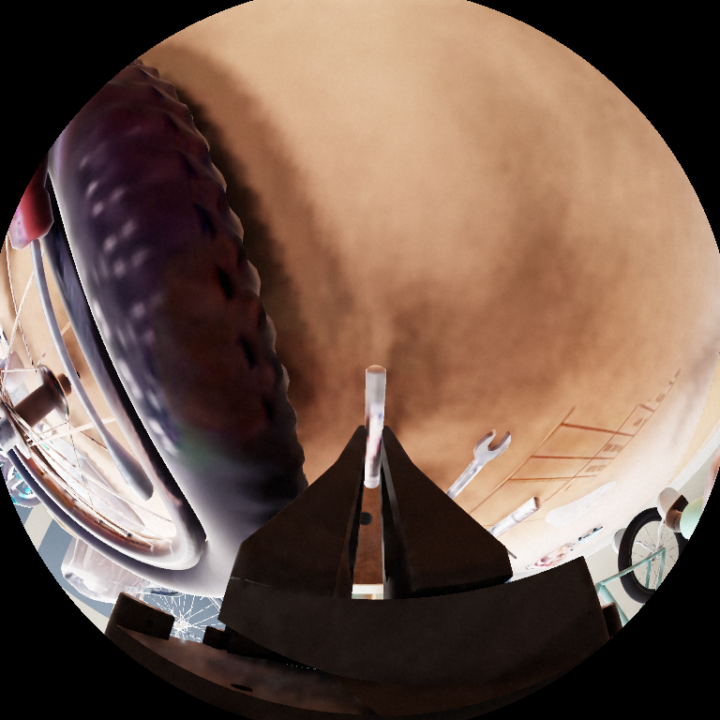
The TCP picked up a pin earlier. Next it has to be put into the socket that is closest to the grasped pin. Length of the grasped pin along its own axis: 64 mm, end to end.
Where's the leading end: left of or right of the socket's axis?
right

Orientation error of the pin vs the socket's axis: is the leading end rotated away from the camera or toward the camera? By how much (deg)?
8 deg toward

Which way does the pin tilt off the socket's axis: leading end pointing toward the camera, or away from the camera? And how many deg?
8 deg toward

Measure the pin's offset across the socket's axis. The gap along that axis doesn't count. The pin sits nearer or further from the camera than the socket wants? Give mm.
Further, 8.8 mm.

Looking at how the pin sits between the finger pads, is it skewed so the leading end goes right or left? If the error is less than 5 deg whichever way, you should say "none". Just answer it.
none
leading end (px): x=371, y=483
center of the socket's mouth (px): x=364, y=518
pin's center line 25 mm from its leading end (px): x=373, y=448
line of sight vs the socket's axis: 23 deg
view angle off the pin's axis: 38 deg
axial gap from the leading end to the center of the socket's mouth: 25.4 mm
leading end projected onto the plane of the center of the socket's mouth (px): x=369, y=505
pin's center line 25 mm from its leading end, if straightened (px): x=373, y=454
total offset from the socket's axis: 9.1 mm
